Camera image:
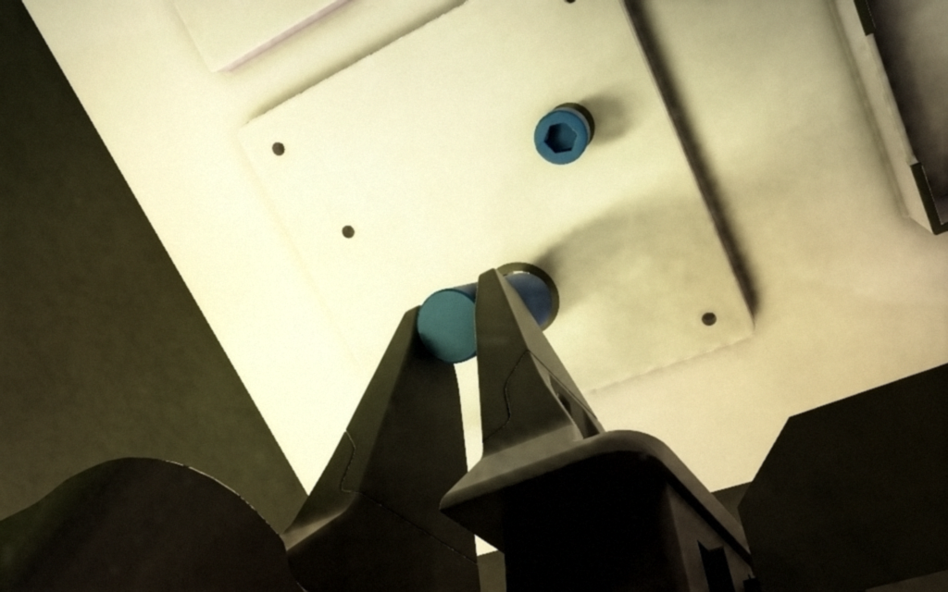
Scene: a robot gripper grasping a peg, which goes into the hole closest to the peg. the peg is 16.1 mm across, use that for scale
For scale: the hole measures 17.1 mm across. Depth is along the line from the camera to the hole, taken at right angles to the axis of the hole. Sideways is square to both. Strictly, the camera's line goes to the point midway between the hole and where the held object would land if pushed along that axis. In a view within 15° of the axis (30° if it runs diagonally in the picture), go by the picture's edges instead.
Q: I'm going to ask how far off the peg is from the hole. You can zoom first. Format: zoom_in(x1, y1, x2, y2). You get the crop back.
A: zoom_in(380, 220, 630, 470)
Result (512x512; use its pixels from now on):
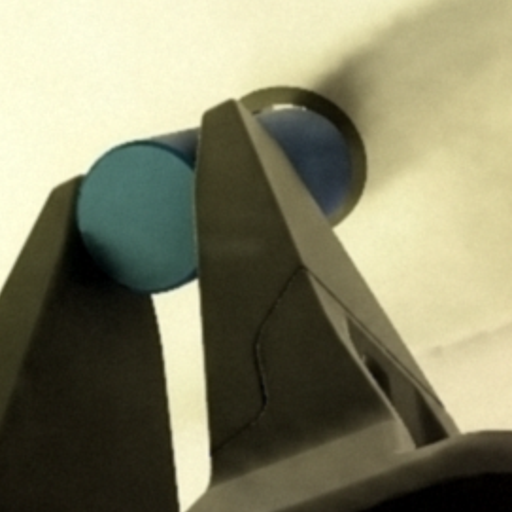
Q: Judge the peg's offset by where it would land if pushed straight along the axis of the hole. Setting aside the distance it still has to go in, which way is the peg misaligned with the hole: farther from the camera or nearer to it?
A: Nearer
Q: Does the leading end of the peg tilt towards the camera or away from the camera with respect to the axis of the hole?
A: away
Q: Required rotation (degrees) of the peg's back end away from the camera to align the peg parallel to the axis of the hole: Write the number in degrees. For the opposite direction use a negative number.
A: 7.5
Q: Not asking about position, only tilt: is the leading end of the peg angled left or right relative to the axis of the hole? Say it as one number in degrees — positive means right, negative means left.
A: 14.1
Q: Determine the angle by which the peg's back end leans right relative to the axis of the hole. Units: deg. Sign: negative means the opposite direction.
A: -14.1
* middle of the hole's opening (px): (286, 164)
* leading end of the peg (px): (295, 167)
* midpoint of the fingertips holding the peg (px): (161, 172)
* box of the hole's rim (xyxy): [225, 104, 348, 222]
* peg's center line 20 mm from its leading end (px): (242, 185)
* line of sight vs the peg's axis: 19.7 degrees
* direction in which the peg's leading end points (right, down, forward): [0.38, -0.10, 0.92]
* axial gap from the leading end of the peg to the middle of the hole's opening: 6.2 mm
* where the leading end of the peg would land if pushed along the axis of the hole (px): (302, 152)
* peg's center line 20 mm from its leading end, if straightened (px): (269, 222)
